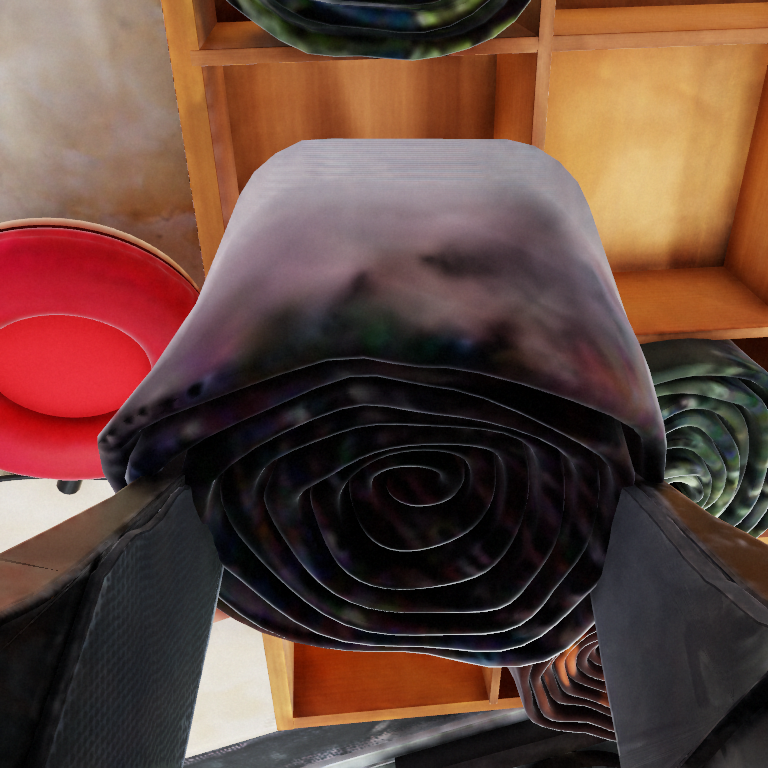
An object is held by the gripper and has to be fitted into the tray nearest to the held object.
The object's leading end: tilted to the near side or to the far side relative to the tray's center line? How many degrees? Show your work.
Leading end at (408,302)
50 mm back along its center line: (403,455)
If it were straight, that would be at (439,424)
The difference has a component of 25.5 px to the far side
At about 4.35 px/mm, that's 25.5 / 4.35 = 5.9 mm
Its back end leans asin(5.9 / 50) = 7° that way, so its leading end points to the near side
Answer: Near side, 7°

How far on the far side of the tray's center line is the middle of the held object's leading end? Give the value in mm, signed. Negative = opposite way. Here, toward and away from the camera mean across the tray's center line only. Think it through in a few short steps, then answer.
Leading end at (408,302), tray at (377,220)
Gap along the axis ≈ 34.2 mm
Pushed straight in, it lands at (394,246)
Its miss has a component of 29.5 px to the far side
Scale that way ≈ 3.51 px/mm
Offset = 29.5 / 3.51 = 8.4 mm
Answer: 8.4

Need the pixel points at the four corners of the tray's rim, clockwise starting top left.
(200,64), (541,50), (518,343), (241,361)

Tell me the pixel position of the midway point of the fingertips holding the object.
(410,438)
